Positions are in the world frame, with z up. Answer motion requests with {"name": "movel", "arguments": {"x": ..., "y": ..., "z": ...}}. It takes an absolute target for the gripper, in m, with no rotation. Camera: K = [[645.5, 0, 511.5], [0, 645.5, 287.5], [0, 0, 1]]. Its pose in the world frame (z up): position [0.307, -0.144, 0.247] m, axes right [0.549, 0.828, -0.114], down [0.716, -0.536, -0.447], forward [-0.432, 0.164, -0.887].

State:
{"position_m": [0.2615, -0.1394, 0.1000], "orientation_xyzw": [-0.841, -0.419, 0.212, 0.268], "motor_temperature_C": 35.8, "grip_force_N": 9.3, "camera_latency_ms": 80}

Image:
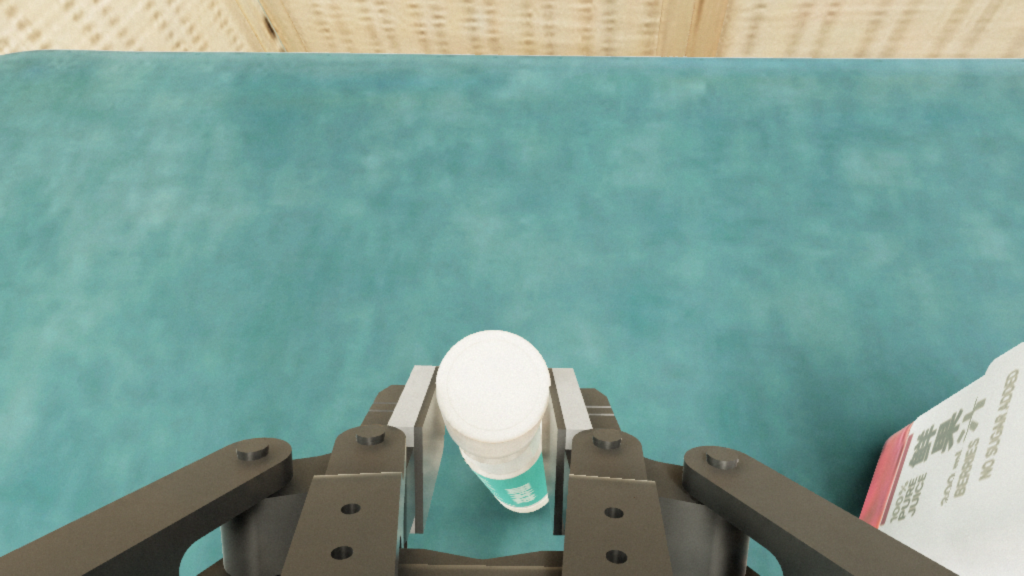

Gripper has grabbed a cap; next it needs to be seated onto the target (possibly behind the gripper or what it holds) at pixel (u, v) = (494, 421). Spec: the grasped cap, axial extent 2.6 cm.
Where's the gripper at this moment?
[0.2615, -0.1394, 0.1000]
